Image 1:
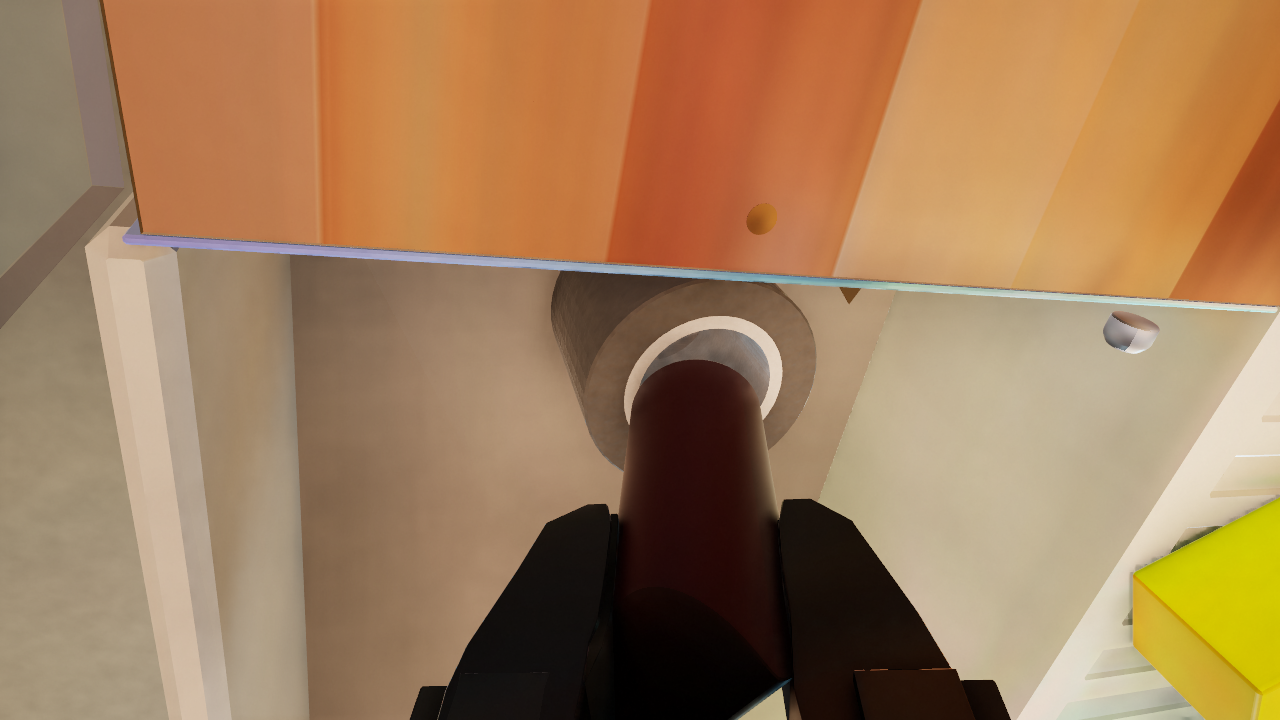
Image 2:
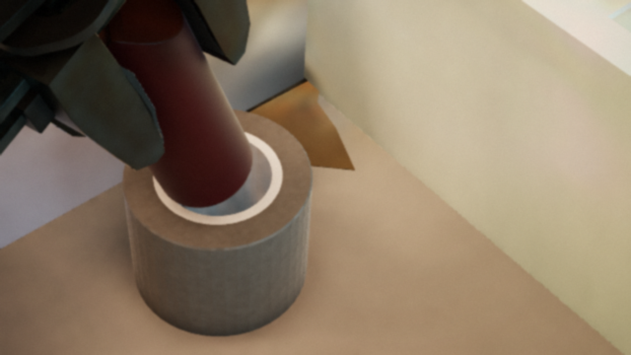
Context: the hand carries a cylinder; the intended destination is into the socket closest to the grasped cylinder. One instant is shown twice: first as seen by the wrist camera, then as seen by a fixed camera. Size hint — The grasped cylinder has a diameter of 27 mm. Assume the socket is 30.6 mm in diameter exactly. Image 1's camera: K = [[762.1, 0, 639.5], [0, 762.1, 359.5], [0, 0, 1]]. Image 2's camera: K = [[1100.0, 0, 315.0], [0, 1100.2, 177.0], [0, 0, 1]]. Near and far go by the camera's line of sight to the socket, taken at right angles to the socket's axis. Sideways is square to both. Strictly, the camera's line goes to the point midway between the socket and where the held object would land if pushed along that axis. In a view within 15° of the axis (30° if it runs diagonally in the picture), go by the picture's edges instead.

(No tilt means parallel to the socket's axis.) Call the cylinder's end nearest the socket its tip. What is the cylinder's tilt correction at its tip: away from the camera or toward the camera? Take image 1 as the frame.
The tip needs 13° toward the camera.
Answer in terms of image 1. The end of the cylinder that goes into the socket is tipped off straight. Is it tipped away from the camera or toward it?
away
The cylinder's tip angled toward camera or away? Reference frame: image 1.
away
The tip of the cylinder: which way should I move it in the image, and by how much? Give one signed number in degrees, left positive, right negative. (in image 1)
14°
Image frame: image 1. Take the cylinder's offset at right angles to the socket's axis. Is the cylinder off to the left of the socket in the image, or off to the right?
It's off to the left.
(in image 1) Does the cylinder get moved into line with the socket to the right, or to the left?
right
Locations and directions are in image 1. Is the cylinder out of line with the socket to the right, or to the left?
left
